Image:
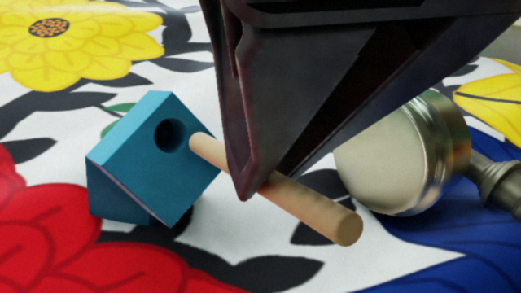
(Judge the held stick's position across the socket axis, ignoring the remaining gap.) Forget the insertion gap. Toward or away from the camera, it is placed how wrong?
Too far away from the camera
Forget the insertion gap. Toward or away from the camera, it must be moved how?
Toward the camera
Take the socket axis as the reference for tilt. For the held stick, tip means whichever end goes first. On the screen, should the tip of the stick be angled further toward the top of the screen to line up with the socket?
No
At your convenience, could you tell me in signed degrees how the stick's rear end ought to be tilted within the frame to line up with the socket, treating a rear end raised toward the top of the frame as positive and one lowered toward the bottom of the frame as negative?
+6°
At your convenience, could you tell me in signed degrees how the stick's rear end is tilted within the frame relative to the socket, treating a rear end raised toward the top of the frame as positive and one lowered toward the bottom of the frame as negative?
-6°
